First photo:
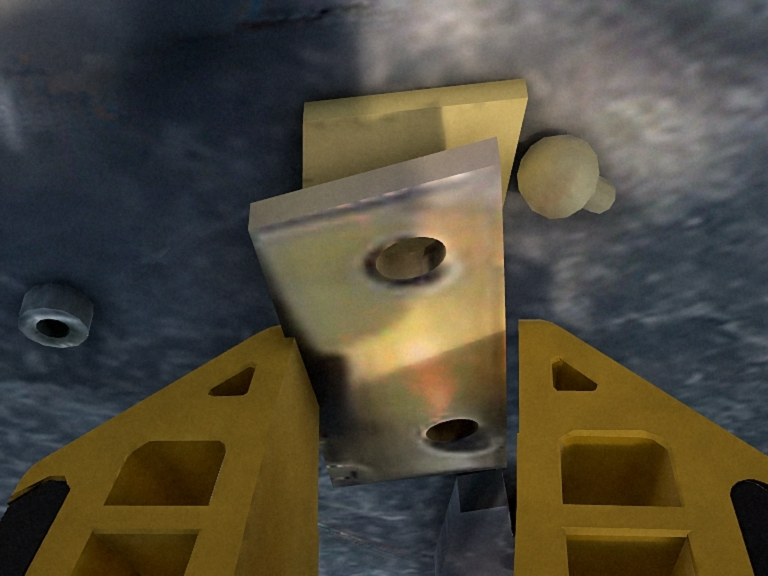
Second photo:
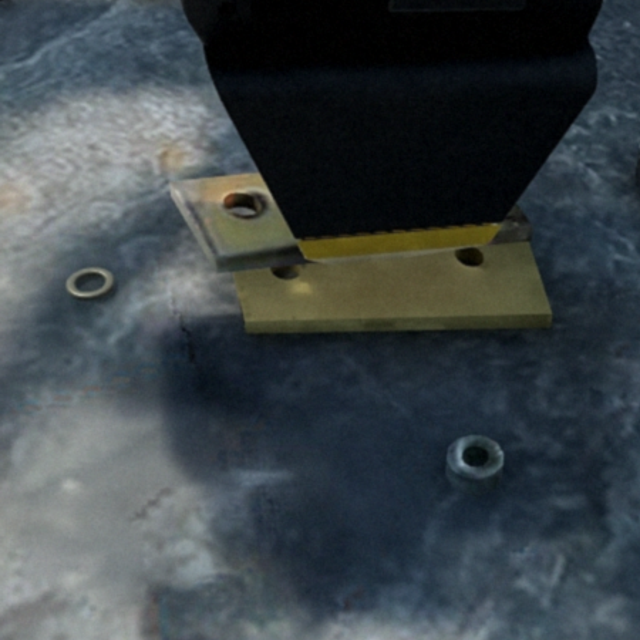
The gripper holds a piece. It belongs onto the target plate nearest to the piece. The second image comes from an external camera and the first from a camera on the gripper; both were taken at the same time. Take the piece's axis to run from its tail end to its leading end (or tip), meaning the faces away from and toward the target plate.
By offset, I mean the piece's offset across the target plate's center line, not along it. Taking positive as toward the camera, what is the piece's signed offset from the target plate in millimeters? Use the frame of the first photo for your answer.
+7 mm
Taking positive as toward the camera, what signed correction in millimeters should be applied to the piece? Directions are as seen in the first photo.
-7 mm
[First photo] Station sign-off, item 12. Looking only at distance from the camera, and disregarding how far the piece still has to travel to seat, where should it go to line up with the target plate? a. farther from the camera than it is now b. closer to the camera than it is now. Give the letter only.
a
